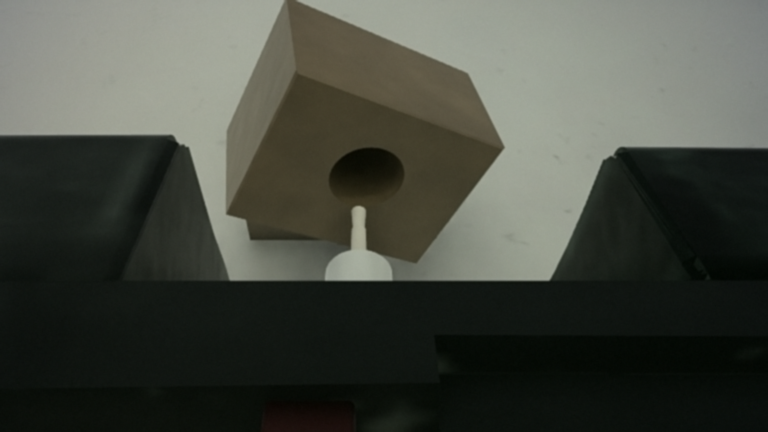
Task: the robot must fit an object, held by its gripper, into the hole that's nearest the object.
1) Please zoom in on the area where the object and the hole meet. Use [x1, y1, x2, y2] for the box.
[250, 150, 470, 370]
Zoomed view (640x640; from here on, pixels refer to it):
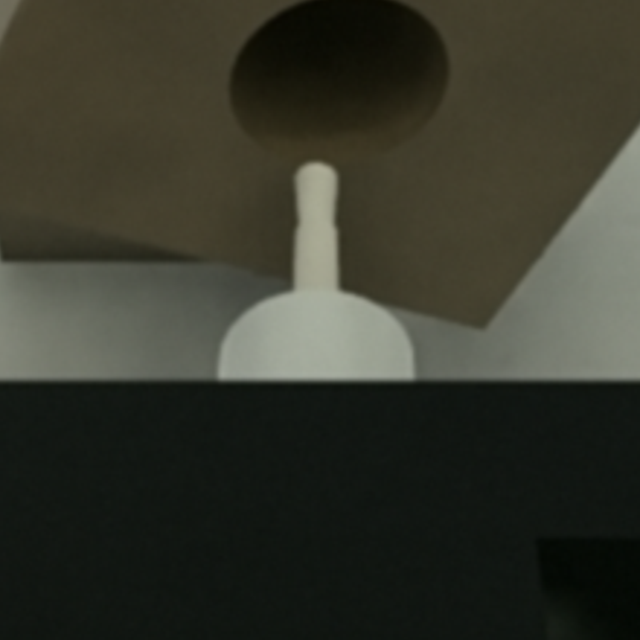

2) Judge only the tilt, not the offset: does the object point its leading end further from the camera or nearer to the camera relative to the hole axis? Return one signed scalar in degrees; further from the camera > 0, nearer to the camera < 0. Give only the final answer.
6

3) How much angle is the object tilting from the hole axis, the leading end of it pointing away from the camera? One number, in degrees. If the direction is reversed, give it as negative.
6

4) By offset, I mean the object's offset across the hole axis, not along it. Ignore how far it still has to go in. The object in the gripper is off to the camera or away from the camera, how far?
Away from the camera, 8 mm.

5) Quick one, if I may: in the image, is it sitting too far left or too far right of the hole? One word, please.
left

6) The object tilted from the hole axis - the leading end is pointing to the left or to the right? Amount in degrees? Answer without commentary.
right, 7 degrees

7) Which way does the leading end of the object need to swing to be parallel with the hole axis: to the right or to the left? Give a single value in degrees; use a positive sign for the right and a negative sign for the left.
-7
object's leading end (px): [316, 172]
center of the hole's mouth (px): [340, 82]
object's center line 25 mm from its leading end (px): [316, 363]
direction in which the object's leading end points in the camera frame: [-0.03, -0.62, 0.78]
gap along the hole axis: 2 mm
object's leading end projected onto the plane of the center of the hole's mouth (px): [312, 156]
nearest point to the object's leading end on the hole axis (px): [343, 98]
